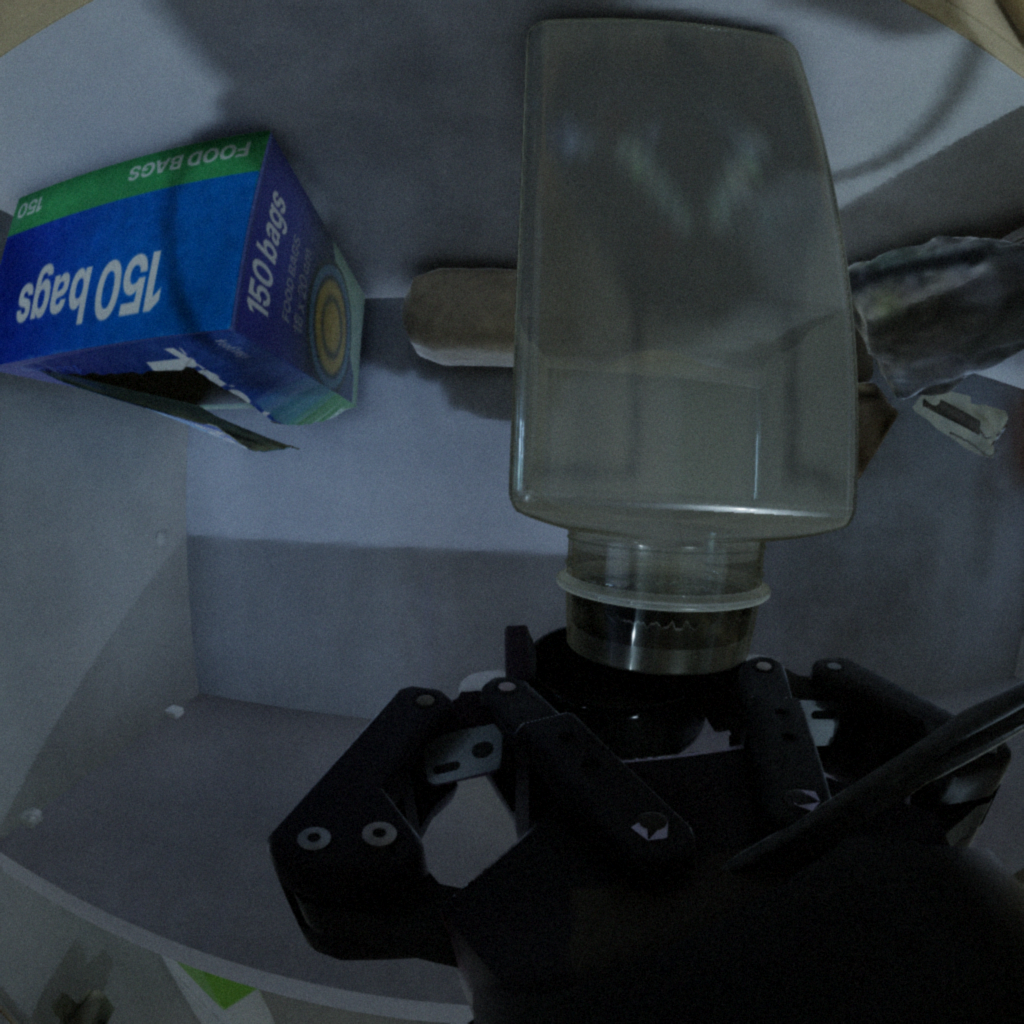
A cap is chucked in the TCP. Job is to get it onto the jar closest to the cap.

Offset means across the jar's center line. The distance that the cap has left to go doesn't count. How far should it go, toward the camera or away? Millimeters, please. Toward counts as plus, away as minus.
+10.3 mm
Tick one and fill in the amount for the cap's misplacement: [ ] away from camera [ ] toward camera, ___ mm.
Away from camera, 10.3 mm
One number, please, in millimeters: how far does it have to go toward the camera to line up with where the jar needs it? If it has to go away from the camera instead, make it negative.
+10.3 mm
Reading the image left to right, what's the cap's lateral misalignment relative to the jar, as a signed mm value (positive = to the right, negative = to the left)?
-10.2 mm
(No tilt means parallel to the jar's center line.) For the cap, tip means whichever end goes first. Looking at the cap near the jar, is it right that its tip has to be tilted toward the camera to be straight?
No
